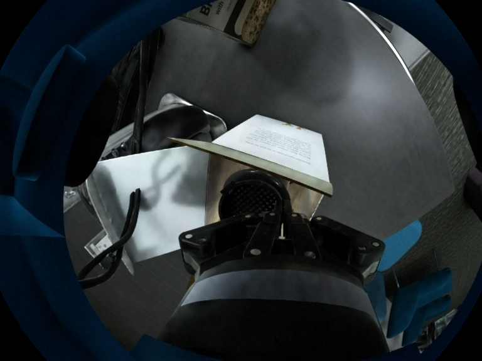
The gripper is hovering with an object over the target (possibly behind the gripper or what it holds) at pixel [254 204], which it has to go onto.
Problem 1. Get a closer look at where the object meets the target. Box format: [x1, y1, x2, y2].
[190, 140, 330, 280]
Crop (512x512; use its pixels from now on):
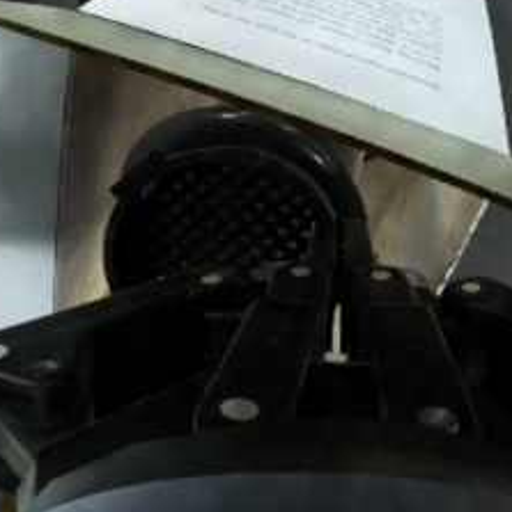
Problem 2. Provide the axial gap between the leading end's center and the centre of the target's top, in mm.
11.9 mm
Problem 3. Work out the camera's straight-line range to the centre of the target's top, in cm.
21.0 cm
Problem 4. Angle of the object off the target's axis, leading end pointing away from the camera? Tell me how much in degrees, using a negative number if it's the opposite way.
13
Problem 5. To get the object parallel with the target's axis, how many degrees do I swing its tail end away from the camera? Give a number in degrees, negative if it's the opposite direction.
13
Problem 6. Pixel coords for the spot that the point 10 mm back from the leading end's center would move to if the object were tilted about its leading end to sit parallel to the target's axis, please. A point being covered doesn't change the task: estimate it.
[222, 266]
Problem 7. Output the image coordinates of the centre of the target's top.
[236, 236]
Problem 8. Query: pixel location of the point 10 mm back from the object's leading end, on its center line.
[223, 259]
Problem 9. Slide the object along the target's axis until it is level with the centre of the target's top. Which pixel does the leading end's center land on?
[245, 222]
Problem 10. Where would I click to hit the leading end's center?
[233, 245]
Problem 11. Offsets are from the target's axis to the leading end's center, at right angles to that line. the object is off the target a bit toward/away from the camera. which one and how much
toward, 6.7 mm
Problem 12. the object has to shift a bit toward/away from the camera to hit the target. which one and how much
away, 6.7 mm
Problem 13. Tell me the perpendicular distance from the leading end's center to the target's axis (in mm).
6.7 mm
